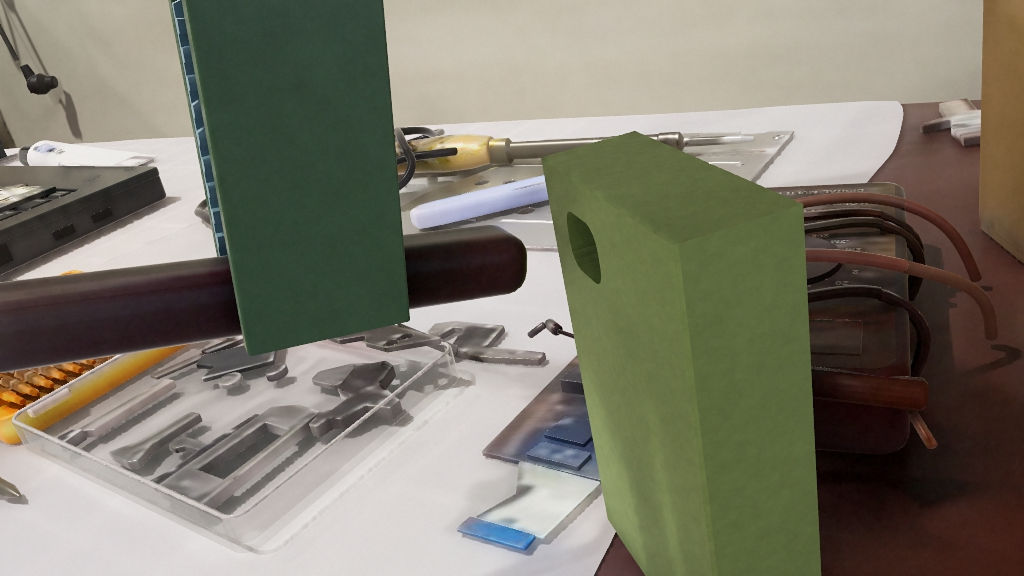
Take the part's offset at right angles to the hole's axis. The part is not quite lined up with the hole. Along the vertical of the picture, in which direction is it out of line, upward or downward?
Upward
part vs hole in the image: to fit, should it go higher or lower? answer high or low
low
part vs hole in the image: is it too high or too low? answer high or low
high
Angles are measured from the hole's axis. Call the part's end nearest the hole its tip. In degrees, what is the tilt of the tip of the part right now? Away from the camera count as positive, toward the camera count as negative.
+11.9°
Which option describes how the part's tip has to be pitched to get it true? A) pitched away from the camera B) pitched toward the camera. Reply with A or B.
B
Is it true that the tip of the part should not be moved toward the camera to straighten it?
No
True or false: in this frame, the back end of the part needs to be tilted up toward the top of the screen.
False
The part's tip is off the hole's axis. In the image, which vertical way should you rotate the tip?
Up
